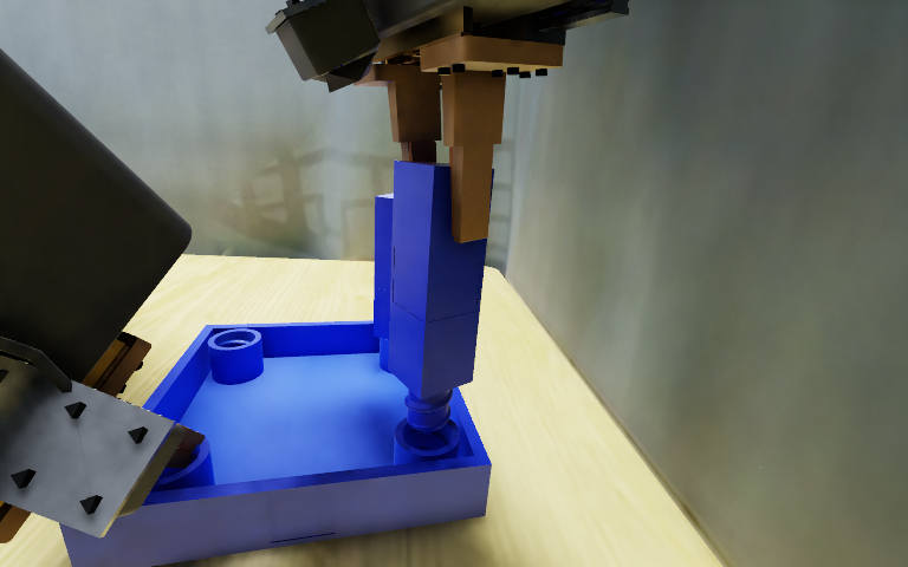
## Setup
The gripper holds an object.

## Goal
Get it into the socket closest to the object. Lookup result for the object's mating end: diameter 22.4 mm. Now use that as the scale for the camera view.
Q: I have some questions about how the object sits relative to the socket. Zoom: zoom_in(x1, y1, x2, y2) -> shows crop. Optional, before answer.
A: zoom_in(290, 260, 560, 530)
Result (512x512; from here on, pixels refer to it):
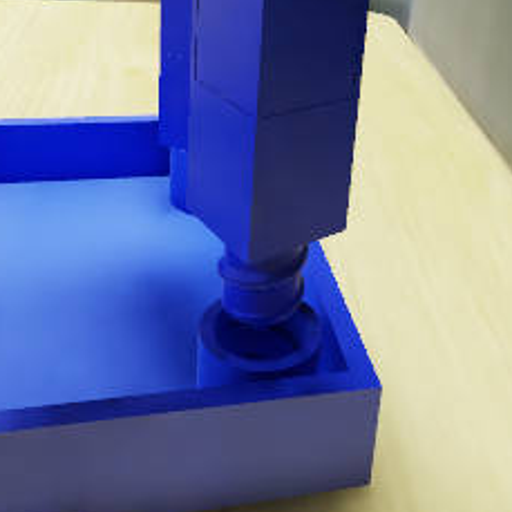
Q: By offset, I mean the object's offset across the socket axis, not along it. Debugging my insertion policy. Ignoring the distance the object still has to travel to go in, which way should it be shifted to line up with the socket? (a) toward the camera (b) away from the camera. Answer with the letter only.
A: a
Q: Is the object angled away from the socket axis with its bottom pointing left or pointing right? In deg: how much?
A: 0 degrees
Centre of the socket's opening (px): (261, 327)
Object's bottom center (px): (259, 302)
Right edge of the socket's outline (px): (309, 329)
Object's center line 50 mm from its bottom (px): (270, 129)
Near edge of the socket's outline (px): (259, 361)
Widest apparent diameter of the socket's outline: 97 px
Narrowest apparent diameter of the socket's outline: 63 px
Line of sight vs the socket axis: 51 degrees
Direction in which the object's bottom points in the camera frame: [-0.08, 0.95, 0.31]
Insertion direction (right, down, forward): [-0.07, 0.95, 0.32]
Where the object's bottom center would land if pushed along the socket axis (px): (259, 307)
